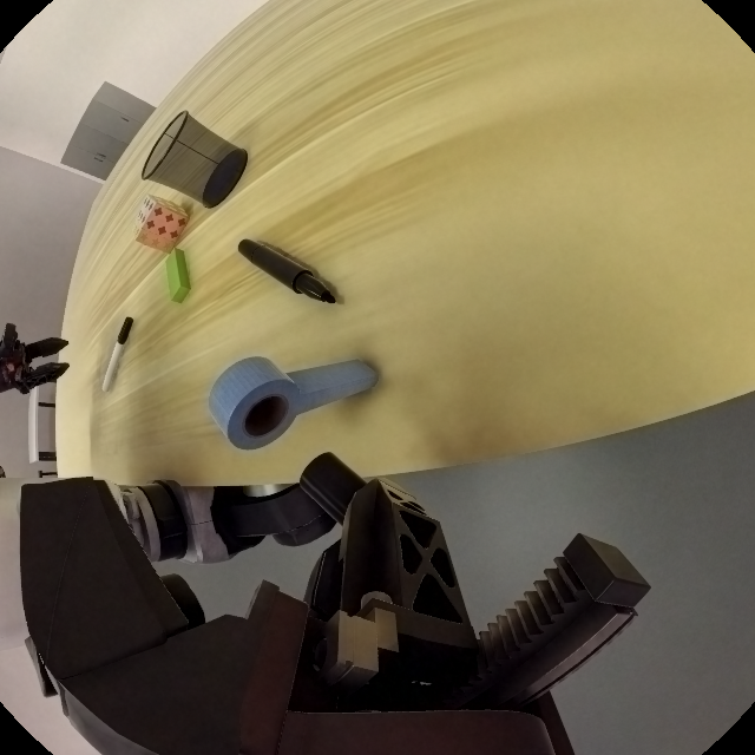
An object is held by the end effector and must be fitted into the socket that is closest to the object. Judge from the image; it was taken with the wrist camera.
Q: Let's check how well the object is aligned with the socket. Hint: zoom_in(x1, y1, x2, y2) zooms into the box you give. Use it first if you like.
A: zoom_in(190, 350, 350, 510)
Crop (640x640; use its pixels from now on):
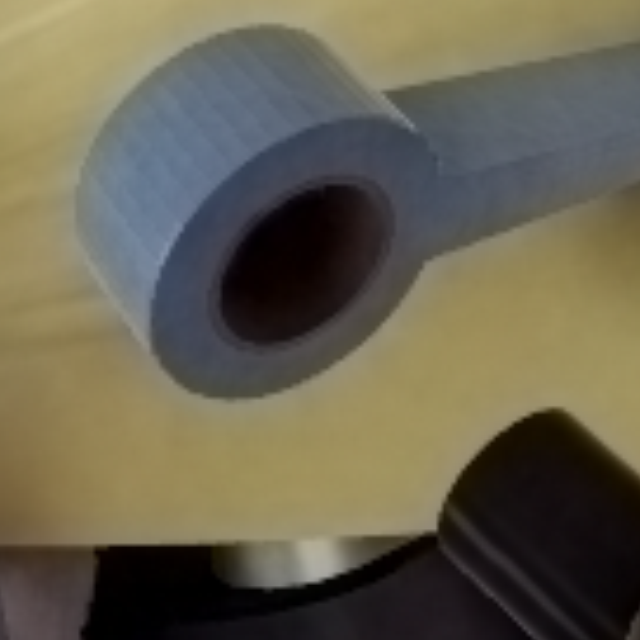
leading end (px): (506, 480)
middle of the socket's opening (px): (304, 266)
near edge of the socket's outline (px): (262, 218)
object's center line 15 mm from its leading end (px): (615, 580)
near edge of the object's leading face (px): (476, 448)
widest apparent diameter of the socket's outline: 195 px
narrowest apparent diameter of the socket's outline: 119 px
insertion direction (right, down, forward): [-0.70, -0.53, 0.47]
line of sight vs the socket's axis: 53°
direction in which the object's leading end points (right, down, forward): [-0.74, -0.50, 0.45]
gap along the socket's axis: 33.8 mm
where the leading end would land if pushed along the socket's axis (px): (314, 270)
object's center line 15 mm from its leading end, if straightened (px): (609, 586)

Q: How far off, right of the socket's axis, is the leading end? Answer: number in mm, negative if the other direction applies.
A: 0.6
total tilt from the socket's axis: 3°
